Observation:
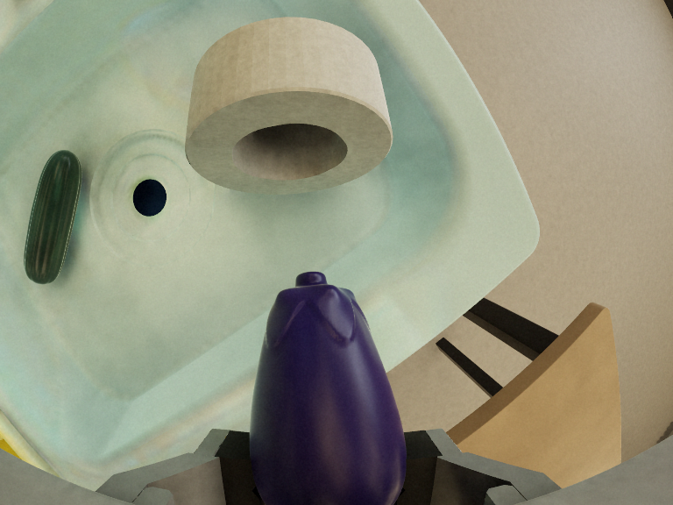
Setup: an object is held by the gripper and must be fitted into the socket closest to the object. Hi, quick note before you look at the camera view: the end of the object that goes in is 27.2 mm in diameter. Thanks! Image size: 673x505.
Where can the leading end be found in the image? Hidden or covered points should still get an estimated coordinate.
[310, 272]
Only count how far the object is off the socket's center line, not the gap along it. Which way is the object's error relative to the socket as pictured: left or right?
Right
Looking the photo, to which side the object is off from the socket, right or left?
Right
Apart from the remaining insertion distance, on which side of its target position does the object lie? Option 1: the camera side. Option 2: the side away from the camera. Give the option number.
2
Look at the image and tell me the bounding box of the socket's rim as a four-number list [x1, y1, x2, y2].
[232, 123, 347, 180]
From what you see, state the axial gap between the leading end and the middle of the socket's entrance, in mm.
29.5 mm
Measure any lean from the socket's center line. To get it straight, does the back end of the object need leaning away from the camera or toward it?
Away from the camera
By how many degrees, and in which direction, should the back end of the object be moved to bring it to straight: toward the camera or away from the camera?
3°, away from the camera
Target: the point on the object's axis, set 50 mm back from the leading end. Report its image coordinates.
[331, 478]
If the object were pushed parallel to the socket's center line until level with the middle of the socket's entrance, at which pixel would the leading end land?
[301, 160]
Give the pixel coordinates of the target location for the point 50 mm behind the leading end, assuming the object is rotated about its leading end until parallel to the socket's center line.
[331, 473]
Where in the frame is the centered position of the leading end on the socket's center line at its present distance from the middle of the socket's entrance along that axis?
[297, 271]
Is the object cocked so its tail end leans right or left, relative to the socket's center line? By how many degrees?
0°
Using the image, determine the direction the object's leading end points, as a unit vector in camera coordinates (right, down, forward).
[-0.10, -0.96, 0.26]
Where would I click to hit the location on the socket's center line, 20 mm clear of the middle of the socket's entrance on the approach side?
[294, 231]
